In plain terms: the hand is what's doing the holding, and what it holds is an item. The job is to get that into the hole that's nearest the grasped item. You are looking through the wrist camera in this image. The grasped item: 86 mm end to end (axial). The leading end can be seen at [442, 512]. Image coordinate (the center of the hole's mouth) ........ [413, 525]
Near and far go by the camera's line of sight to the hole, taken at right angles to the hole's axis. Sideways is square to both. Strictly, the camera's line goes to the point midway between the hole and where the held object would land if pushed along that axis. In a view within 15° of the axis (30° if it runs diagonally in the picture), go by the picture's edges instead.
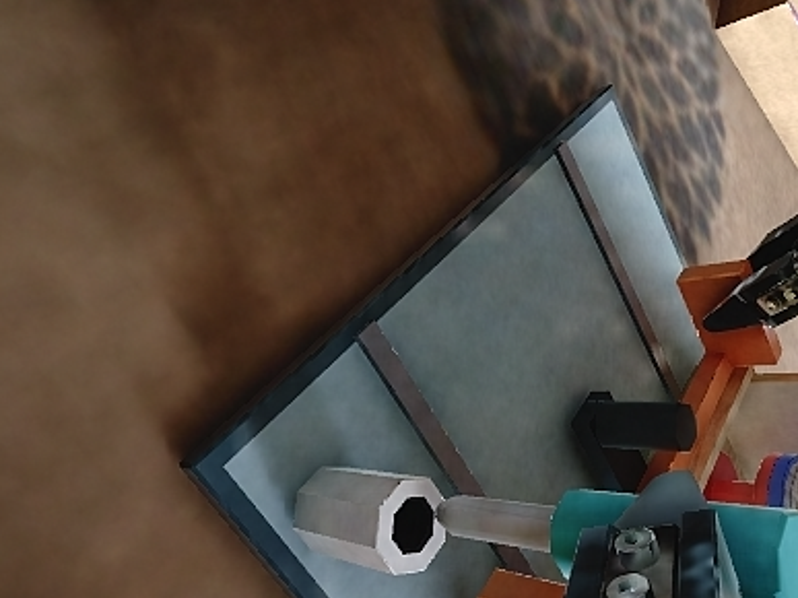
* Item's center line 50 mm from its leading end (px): [613, 537]
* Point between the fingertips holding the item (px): [689, 514]
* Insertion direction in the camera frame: [-0.73, 0.10, 0.68]
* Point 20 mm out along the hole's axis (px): [471, 536]
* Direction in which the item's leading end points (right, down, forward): [-0.73, 0.12, 0.67]
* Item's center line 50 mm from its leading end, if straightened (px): [612, 542]
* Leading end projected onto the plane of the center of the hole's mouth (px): [435, 511]
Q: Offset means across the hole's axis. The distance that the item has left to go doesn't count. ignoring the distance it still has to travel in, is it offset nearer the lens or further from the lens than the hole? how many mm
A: further from the lens, 6.1 mm
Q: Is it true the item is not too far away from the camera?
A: No
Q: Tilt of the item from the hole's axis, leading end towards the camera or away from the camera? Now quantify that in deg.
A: 0°
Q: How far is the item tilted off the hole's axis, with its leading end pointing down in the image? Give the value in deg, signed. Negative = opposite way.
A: 1
